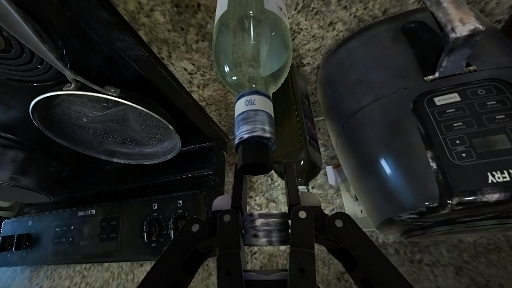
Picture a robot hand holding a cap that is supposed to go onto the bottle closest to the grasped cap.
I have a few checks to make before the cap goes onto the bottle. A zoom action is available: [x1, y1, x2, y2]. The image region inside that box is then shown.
[210, 130, 330, 250]
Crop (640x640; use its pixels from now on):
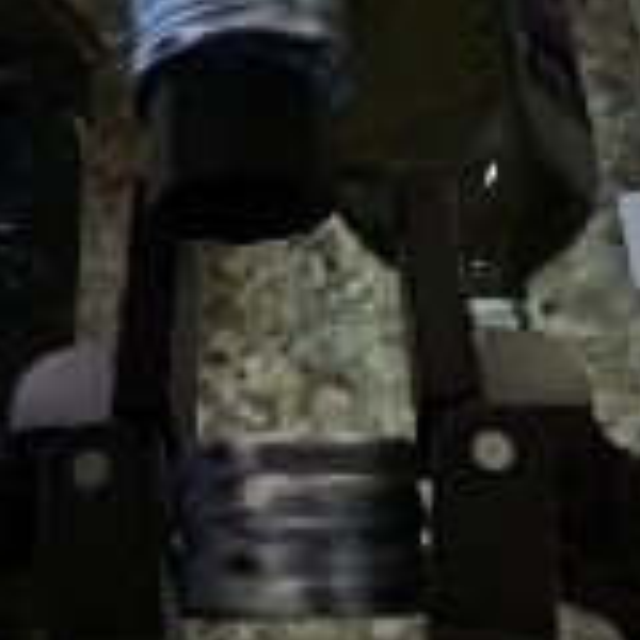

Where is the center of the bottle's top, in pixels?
(244, 208)

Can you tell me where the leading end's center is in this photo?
(297, 450)

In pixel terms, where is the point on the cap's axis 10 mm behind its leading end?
(300, 540)

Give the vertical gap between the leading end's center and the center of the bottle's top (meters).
0.0272

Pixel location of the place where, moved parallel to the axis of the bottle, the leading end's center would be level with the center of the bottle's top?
(287, 238)

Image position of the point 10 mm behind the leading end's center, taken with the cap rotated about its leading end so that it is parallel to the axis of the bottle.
(301, 539)

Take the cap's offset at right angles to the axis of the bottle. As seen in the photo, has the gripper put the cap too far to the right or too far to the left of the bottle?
It has put it too far to the right.

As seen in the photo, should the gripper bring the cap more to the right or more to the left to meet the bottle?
It should bring it more to the left.

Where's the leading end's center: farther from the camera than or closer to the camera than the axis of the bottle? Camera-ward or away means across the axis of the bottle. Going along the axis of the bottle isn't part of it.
Farther

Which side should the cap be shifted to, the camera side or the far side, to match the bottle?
The camera side, 10.4 mm.

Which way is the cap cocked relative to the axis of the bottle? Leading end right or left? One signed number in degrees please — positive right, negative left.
1

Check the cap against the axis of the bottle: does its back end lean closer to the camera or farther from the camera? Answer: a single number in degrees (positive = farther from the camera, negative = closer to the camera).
4

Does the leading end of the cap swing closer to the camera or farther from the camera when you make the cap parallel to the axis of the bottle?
Farther
